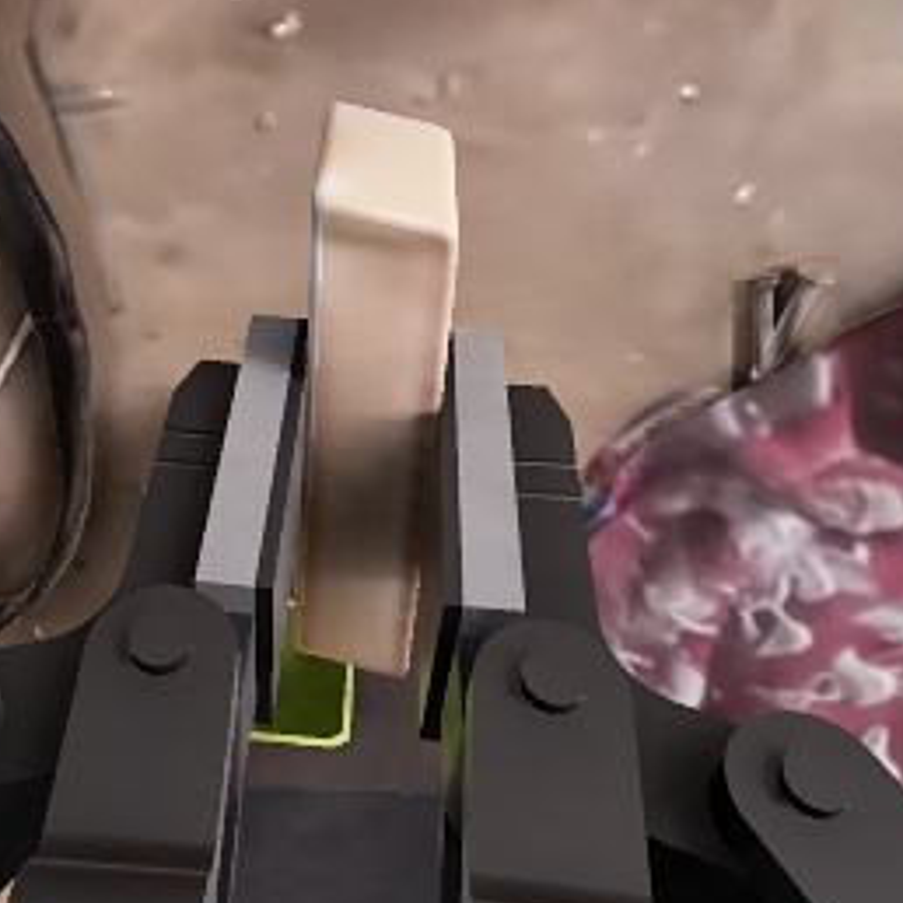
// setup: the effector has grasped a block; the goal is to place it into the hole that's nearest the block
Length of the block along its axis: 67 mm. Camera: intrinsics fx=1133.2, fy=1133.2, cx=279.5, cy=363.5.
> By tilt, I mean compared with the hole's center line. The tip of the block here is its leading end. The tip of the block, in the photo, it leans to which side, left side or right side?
left
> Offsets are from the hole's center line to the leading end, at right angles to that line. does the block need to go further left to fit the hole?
yes
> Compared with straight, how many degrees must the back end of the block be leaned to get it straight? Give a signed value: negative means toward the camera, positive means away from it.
+11°
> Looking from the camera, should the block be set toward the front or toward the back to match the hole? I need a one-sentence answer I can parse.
It should be set toward the back.
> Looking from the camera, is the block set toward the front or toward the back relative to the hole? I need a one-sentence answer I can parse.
It is set toward the front.
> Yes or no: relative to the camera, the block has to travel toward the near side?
No
